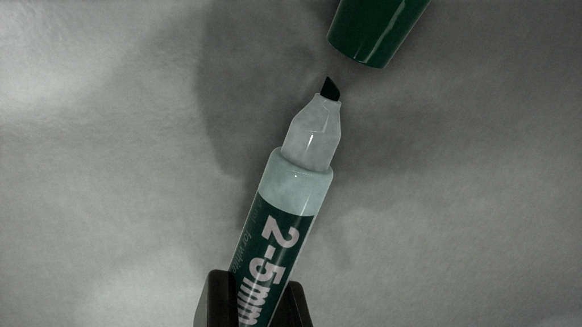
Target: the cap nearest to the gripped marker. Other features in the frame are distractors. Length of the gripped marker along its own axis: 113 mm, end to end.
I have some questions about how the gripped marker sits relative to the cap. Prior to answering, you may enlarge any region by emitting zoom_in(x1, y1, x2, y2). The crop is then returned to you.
zoom_in(220, 0, 400, 180)
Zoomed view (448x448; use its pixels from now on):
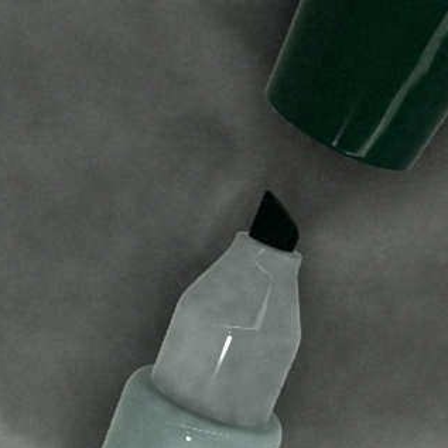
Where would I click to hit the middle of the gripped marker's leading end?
(279, 194)
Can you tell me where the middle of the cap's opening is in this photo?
(338, 129)
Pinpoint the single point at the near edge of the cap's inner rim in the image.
(330, 145)
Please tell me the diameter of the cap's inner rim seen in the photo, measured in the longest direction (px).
143
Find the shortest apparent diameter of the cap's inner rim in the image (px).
35
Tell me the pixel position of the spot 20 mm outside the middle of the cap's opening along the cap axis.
(246, 302)
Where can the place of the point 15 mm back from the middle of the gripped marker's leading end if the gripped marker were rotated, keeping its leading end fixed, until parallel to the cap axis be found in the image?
(215, 318)
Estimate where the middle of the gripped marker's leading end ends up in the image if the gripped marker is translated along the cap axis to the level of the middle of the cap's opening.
(316, 120)
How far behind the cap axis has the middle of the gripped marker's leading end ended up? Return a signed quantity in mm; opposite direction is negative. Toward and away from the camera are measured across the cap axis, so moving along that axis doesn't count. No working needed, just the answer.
-0.9
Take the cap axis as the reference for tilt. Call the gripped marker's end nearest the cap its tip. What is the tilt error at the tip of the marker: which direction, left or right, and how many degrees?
Left, 6°
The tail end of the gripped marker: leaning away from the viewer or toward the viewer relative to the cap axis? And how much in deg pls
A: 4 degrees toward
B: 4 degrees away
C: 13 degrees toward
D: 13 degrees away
C
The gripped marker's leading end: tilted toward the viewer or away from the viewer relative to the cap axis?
away
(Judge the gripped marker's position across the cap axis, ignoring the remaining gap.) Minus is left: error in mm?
-2.1 mm
